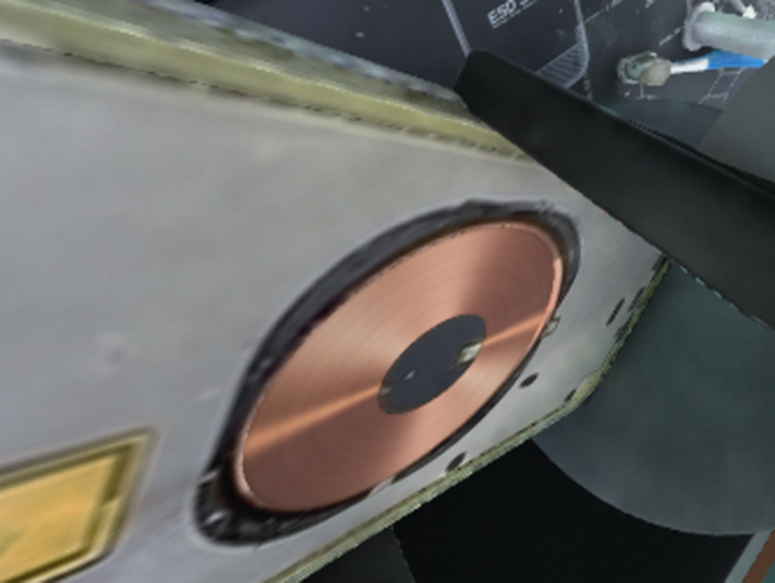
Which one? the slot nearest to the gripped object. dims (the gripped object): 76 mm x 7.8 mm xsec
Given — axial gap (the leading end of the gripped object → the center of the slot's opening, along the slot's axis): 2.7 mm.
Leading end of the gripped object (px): [639, 291]
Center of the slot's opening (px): [634, 290]
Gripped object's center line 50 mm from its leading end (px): [533, 319]
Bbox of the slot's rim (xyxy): [559, 170, 718, 409]
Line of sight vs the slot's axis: 16°
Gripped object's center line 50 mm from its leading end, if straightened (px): [580, 336]
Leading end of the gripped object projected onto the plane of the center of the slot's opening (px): [641, 289]

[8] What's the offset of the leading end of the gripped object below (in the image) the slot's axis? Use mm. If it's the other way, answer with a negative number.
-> -1

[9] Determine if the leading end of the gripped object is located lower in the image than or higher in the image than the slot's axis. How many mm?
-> Higher, 1 mm

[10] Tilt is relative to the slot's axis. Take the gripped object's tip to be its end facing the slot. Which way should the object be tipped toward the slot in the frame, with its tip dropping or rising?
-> rising

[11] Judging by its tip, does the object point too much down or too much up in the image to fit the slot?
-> down

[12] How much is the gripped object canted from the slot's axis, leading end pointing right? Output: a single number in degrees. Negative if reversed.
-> 12

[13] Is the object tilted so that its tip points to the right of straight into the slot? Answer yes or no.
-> yes
